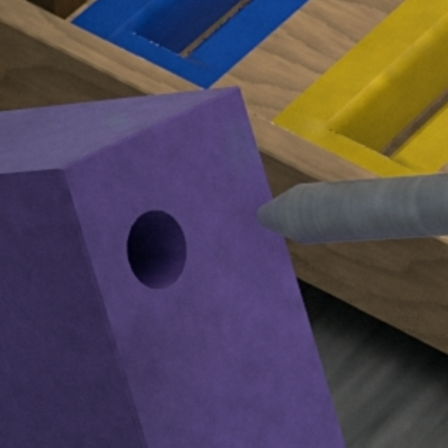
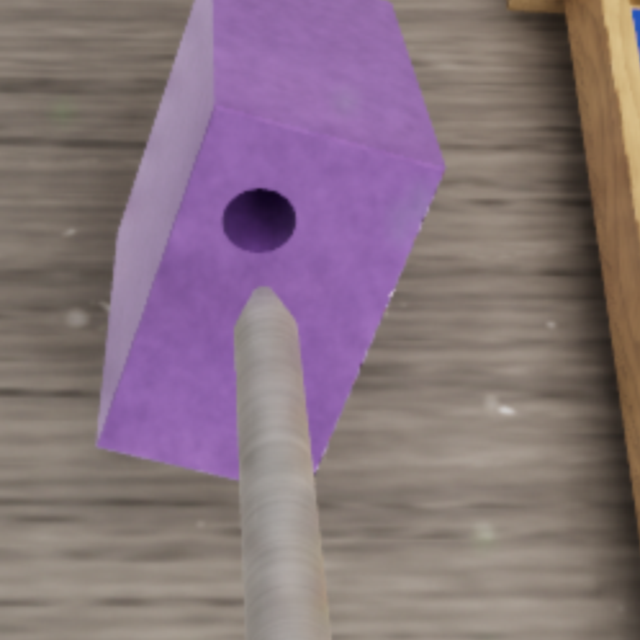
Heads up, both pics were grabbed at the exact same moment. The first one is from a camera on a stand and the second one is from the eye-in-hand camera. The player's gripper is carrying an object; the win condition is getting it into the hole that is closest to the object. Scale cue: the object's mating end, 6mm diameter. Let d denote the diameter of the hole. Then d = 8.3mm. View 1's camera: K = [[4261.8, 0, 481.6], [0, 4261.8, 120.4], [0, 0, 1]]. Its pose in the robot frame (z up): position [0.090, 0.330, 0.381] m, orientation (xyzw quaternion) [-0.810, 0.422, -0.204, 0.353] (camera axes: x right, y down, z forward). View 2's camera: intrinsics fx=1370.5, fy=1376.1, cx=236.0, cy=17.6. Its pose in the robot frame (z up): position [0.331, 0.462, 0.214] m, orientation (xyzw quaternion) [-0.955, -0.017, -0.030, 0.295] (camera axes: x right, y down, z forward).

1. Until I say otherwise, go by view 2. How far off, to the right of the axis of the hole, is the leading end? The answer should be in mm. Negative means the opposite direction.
-0.2
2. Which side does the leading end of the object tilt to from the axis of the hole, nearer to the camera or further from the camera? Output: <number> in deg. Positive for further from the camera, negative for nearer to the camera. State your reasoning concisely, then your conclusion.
If it were straight, the object would be seen about 35° from end-on
It's seen about 35° from end-on
Its tail end leans 35 - 35 = 0°
=> 0
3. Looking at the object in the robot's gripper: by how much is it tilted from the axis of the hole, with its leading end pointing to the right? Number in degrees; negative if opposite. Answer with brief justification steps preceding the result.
Leading end at (263, 293)
30 mm back along its center line: (279, 521)
If it were straight, that would be at (279, 518)
The difference has a component of 0.2 px to the right
At about 12.91 px/mm, that's 0.2 / 12.91 = 0.0 mm
Its tail end leans asin(0.0 / 30) = 0° that way
=> 0
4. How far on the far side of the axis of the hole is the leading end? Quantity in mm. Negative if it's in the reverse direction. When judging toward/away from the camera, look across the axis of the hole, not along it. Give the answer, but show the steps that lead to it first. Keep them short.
View 2: leading end at (263, 293), hole at (259, 221)
View 1: leading end at (262, 216), hole at (156, 249)
Let g be the gap along the axis, d the offset away from view 2's camera, and s the offset to the right in view 2
s ≈ -0.2 mm
In view 2 it looks 7.0 mm out along the axis: 0.53 g + 0.85 d = 7.0
In view 1 it looks -2.5 mm across the axis (down is positive): 0.78 d - 0.62 s = -2.5
Solving: g = 18.6 mm, d = -3.4 mm
=> -3.4
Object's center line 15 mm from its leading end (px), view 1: (367, 209)
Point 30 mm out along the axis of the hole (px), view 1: (358, 235)
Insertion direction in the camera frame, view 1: [-0.71, 0.07, 0.70]
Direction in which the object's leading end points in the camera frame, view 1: [-0.72, 0.06, 0.69]
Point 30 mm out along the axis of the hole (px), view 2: (272, 396)
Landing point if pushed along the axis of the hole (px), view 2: (255, 194)
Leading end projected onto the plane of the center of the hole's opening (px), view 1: (139, 226)
